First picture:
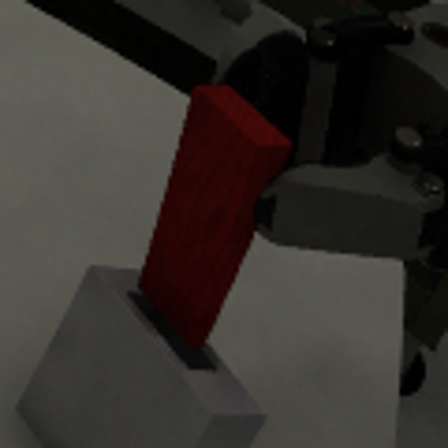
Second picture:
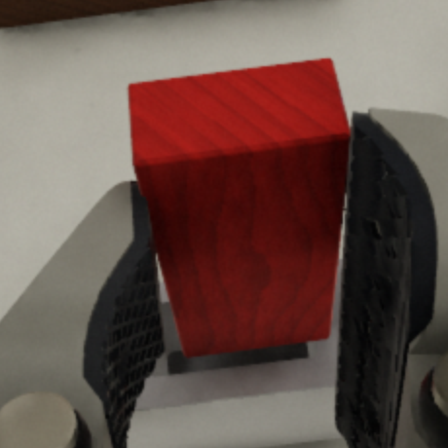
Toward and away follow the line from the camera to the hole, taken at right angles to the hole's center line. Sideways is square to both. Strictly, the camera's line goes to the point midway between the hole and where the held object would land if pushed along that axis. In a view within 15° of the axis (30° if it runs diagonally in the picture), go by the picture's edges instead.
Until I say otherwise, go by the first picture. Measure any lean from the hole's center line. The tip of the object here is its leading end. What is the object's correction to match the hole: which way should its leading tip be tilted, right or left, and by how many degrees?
Left, 6.5 degrees
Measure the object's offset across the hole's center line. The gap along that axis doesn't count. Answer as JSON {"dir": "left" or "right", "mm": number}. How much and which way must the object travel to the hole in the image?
{"dir": "right", "mm": 2.6}
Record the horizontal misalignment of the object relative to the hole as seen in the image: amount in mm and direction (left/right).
2.6 mm left
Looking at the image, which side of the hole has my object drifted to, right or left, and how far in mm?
Left, 2.6 mm
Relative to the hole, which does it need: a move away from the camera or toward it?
toward
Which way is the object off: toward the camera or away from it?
Away from the camera, 4.7 mm.
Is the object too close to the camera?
No.
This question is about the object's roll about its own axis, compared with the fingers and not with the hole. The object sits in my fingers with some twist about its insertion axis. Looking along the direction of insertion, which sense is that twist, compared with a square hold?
Counterclockwise
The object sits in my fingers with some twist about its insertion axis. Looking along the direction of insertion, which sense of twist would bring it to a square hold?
Clockwise
